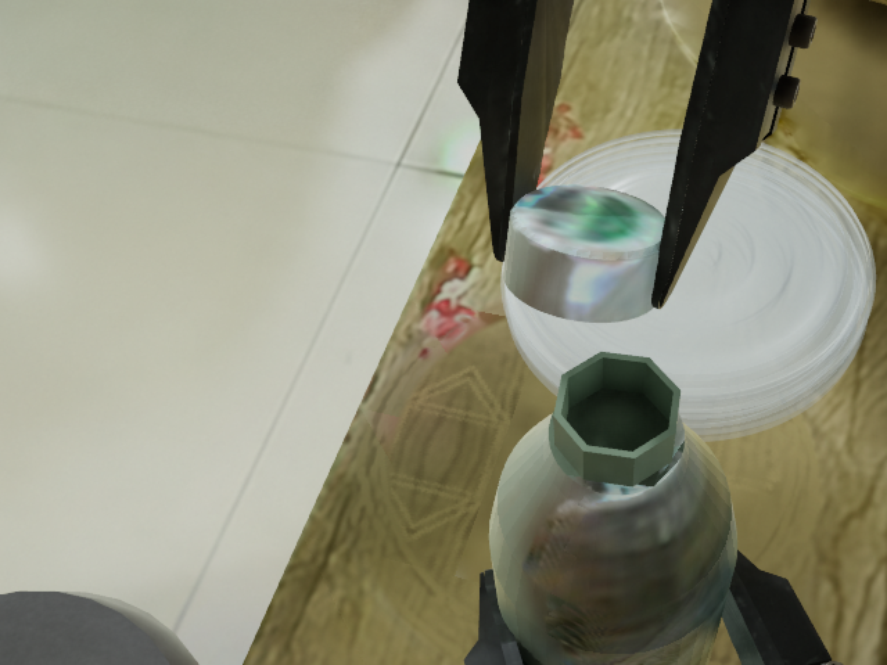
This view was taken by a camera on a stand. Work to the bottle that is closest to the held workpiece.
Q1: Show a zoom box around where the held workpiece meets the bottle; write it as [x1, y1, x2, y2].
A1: [380, 210, 810, 640]
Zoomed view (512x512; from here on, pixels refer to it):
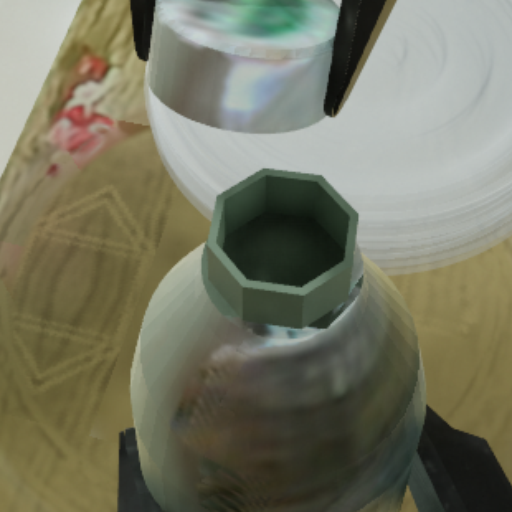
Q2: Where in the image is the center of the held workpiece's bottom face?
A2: [239, 88]
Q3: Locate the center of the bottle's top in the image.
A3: [282, 229]
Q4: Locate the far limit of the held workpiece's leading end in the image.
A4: [236, 45]
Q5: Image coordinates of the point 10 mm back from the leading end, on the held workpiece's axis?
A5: [248, 32]
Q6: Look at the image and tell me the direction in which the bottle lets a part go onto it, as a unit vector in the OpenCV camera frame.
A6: [0.10, 0.60, 0.79]
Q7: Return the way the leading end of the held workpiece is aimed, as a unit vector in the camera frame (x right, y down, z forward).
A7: [-0.08, 0.85, 0.51]
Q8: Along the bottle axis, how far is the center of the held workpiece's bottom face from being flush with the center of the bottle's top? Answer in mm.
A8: 18.5 mm
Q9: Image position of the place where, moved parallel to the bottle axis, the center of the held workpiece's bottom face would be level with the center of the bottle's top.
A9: [240, 157]
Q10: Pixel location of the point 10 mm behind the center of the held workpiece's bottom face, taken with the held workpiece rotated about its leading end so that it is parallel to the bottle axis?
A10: [239, 47]
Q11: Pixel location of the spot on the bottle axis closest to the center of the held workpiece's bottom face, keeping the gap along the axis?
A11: [285, 162]
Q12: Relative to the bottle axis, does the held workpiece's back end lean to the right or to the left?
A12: Right
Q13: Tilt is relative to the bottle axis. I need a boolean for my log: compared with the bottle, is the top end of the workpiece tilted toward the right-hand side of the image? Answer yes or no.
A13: yes
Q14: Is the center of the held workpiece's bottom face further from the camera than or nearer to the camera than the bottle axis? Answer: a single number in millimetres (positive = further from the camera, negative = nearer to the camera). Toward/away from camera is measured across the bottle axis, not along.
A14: +14.5
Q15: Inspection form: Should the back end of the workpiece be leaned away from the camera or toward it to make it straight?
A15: The back end should be leaned 23° toward the camera.
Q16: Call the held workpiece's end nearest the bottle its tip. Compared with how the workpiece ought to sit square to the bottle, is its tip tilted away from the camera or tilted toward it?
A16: Toward it
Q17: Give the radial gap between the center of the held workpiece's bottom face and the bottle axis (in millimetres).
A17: 16.2
